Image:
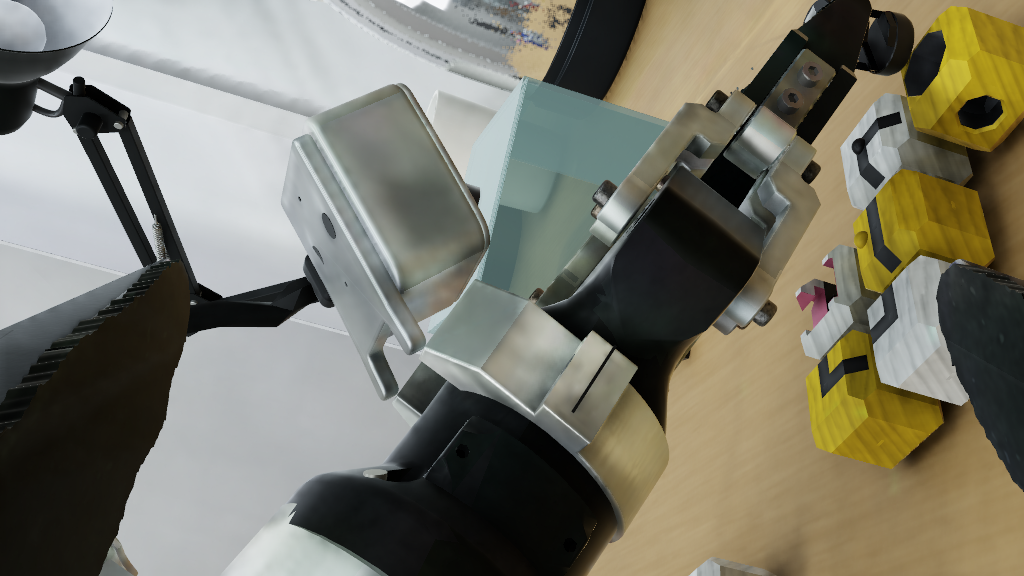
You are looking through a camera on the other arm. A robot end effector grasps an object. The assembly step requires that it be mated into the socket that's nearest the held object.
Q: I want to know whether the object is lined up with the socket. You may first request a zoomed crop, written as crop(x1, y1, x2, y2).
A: crop(830, 0, 1000, 170)
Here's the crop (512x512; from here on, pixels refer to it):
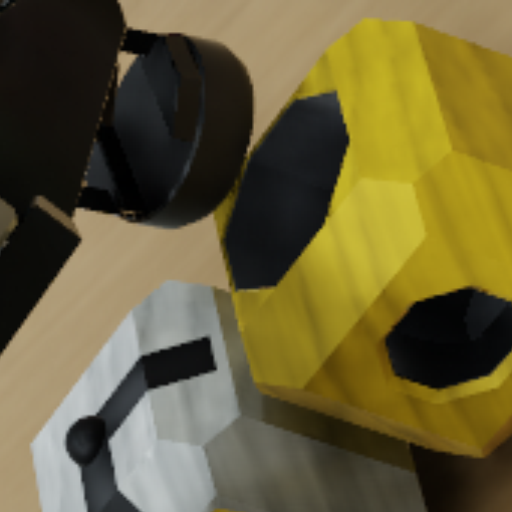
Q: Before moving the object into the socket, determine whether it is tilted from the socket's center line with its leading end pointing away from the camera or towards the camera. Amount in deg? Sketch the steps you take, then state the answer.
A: If it were straight, the object would be seen about 65° from end-on
It's seen about 61° from end-on
Its tail end leans 65 - 61 = 4° towards the camera, so its leading end points away from the camera
Answer: away, 4°
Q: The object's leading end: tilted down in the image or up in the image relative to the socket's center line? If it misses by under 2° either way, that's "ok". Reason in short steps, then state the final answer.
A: Leading end at (208, 138)
10 mm back along its center line: (109, 120)
If it were straight, that would be at (110, 104)
The difference has a component of 15.1 px down in the image
At about 11.66 px/mm, that's 15.1 / 11.66 = 1.3 mm
Its tail end leans asin(1.3 / 10) = 7° that way, so its leading end points up in the image
Answer: up
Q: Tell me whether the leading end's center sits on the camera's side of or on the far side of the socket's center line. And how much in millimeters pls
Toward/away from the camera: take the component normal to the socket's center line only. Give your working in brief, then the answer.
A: Leading end at (208, 138), socket at (283, 190)
Gap along the axis ≈ 5.7 mm
Pushed straight in, it lands at (264, 158)
Its miss has a component of 30.6 px away from the camera
Scale that way ≈ 5.01 px/mm
Offset = 30.6 / 5.01 = 6.1 mm
Answer: far side, 6.1 mm
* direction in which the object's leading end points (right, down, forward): [0.96, 0.12, 0.24]
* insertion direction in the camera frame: [0.94, 0.26, 0.20]
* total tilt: 9°
